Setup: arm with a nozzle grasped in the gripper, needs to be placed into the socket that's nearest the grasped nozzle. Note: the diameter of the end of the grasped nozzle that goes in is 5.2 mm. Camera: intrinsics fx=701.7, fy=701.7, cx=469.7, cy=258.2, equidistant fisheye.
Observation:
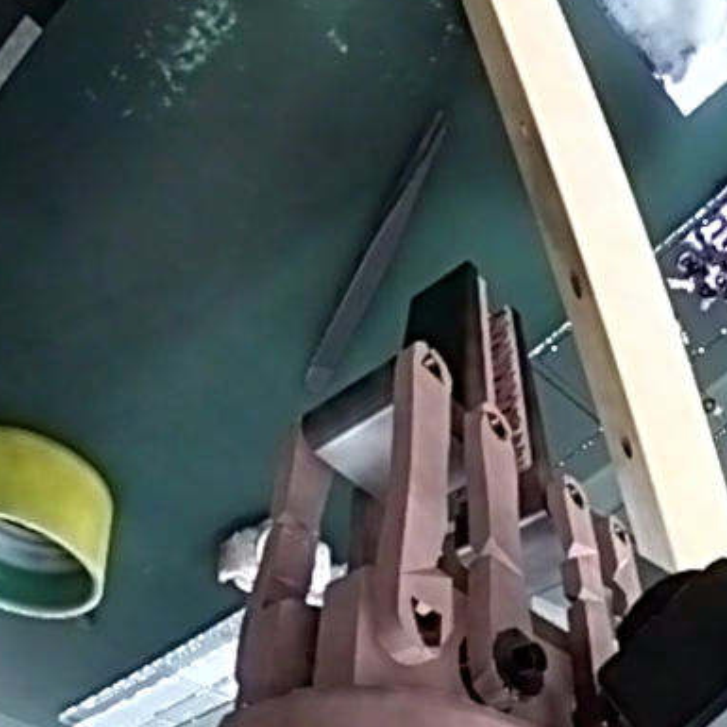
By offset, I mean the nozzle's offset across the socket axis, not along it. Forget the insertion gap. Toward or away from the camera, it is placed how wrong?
Too far away from the camera

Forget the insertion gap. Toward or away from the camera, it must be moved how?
Toward the camera

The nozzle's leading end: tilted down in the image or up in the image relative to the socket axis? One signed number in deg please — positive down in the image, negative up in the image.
-4

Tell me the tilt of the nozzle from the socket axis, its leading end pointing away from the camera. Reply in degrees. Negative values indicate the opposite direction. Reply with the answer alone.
-5

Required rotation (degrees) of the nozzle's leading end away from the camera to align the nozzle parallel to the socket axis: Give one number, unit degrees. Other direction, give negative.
5
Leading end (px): [487, 310]
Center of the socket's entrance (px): [575, 283]
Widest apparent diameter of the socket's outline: 35 px
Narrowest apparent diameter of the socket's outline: 8 px
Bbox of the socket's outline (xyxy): [569, 266, 581, 300]
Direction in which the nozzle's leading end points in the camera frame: [0.94, -0.33, 0.03]
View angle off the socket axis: 76°

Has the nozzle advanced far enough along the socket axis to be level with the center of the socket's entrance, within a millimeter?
No
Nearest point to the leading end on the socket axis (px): [489, 307]
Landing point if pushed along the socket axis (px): [570, 286]
